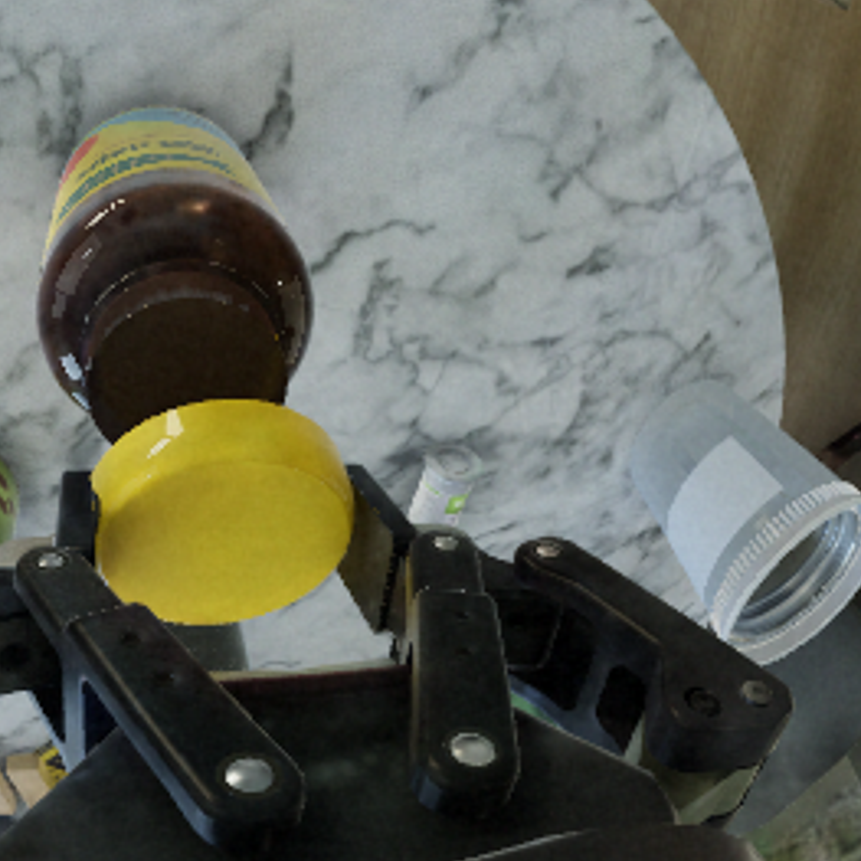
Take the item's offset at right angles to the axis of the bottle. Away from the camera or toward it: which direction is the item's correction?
Toward the camera.
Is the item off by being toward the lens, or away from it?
Away from the lens, 9.5 mm.
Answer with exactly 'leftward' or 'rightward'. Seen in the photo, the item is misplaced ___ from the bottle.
rightward
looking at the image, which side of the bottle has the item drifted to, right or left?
right
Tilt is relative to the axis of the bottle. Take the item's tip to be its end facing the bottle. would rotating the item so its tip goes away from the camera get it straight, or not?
yes
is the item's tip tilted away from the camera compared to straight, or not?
no
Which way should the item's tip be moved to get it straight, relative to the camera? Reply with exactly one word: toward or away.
away
